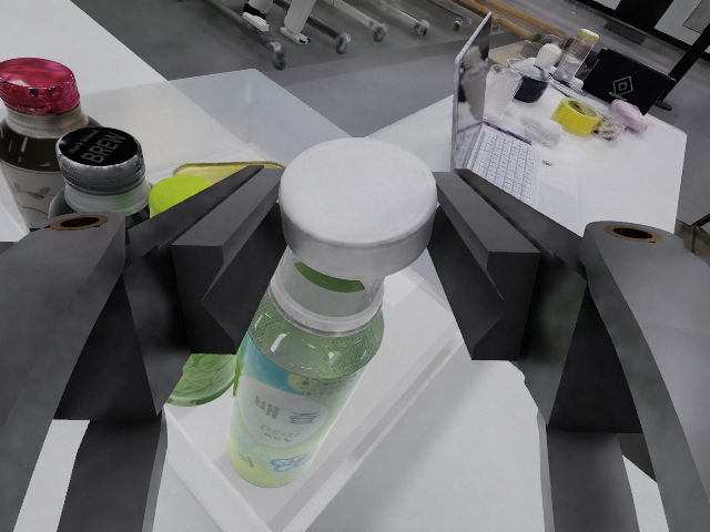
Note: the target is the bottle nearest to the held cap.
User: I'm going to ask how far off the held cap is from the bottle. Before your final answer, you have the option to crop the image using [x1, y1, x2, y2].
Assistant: [210, 80, 500, 370]
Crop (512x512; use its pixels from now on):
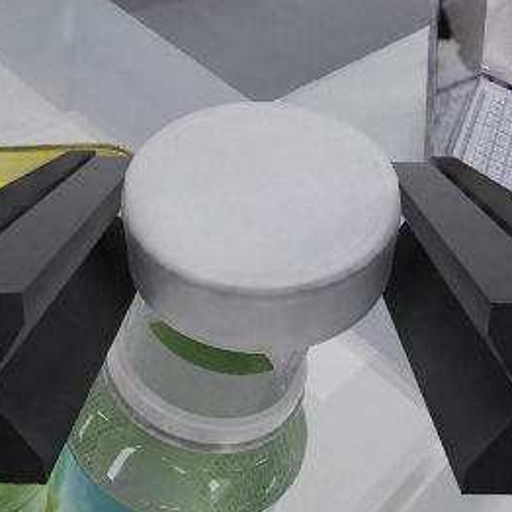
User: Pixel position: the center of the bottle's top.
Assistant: (225, 307)
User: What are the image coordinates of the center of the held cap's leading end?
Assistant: (260, 246)
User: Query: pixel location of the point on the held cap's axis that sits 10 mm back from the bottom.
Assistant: (261, 198)
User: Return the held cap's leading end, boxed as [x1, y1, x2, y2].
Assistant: [128, 160, 391, 354]
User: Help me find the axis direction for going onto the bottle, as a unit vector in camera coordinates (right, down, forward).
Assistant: [-0.26, 0.66, 0.71]
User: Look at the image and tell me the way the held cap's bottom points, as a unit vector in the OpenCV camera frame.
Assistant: [-0.01, 0.60, 0.80]
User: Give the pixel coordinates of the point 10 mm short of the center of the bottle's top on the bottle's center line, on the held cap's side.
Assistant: (239, 269)
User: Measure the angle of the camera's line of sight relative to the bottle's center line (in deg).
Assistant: 45.7°
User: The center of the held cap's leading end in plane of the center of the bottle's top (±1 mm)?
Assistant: no
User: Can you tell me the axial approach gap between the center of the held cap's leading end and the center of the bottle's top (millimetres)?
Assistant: 23.2 mm
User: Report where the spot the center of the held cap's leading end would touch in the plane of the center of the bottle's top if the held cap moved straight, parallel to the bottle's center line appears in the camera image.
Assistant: (225, 342)
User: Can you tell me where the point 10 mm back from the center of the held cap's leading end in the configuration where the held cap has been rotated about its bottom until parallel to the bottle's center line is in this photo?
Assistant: (278, 195)
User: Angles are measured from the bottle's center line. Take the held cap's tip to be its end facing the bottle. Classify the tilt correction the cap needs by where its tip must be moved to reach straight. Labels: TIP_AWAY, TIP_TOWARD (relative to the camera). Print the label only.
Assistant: TIP_TOWARD
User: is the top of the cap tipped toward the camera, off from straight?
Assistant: yes
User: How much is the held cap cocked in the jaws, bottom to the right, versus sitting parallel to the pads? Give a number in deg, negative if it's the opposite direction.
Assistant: -0.6
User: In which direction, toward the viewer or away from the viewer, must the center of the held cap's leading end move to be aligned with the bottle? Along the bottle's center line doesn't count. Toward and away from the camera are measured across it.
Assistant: away
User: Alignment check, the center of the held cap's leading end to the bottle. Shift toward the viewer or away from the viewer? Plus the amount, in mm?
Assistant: away, 8.4 mm
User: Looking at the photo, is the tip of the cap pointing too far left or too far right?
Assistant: It's pointing too far right.
